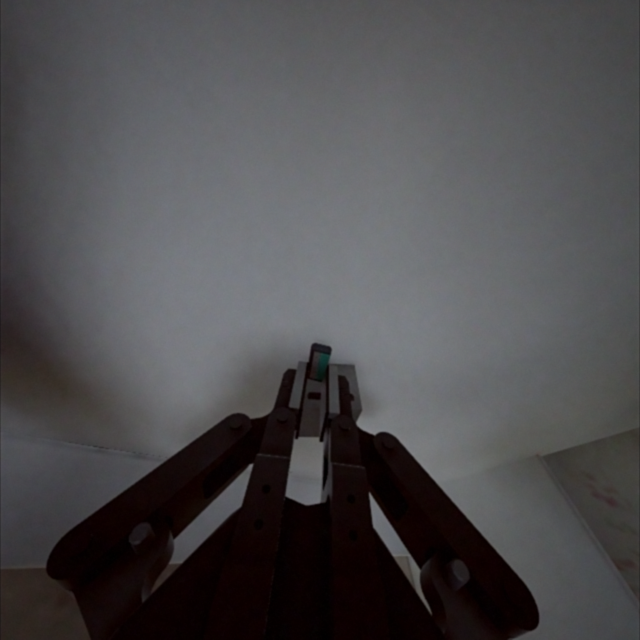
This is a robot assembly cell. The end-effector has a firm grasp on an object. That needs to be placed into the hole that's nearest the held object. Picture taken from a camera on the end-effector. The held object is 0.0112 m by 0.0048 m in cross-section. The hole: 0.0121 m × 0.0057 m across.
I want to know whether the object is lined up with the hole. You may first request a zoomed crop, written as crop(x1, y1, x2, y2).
crop(240, 310, 340, 410)
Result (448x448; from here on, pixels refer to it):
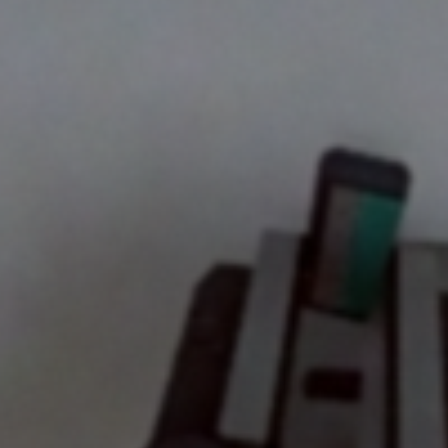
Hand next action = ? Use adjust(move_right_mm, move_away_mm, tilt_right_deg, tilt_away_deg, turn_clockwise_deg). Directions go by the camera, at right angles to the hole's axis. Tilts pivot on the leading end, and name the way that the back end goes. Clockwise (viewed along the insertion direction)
adjust(3.0, -0.5, -1, 11, -13)
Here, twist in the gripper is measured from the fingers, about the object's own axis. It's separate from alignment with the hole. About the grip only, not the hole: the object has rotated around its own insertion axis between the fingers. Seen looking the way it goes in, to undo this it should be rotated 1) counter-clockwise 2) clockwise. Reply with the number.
1
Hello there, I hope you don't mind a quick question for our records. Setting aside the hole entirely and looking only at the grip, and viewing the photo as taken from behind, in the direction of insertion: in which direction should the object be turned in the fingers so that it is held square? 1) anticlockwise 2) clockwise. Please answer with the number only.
1
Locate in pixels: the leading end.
x=335, y=301
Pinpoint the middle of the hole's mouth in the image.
x=339, y=385
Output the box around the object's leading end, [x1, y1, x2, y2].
[297, 280, 373, 325]
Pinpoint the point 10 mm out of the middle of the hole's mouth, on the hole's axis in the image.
x=346, y=350
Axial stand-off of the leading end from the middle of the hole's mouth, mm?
21.2 mm
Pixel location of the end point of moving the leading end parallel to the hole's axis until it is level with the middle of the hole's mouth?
x=321, y=378
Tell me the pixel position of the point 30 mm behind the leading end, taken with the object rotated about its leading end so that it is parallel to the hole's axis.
x=360, y=165
